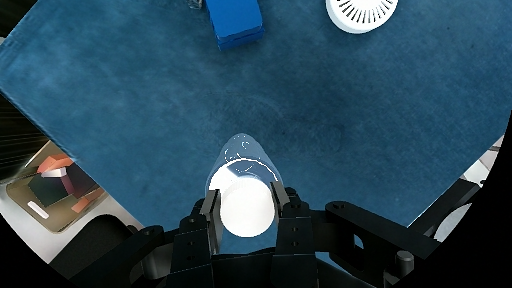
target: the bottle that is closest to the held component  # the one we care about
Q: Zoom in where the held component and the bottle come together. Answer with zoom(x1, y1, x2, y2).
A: zoom(170, 140, 270, 240)
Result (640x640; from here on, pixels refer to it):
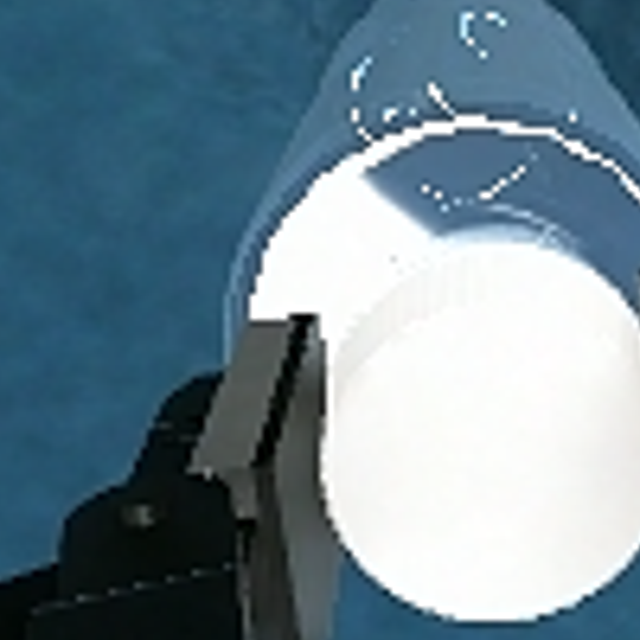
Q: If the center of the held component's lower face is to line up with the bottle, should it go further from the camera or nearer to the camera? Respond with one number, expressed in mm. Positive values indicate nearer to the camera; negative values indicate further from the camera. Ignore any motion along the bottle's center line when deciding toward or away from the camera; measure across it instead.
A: -3.3
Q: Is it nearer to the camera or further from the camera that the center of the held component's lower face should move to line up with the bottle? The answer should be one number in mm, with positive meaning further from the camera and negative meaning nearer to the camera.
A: 3.3
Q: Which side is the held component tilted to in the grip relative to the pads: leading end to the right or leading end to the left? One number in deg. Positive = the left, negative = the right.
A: 1
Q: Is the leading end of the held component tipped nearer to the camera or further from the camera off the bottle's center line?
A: nearer
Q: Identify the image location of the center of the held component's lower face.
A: [492, 397]
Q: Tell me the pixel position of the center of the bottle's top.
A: [490, 377]
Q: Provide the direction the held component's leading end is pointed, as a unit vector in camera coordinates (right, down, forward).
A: [-0.06, -0.23, 0.97]
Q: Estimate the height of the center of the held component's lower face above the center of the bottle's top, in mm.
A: 16.3 mm
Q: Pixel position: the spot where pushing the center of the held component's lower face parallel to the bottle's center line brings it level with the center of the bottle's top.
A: [489, 347]
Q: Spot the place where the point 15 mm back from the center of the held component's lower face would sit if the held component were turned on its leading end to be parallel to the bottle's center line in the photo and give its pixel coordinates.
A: [495, 452]
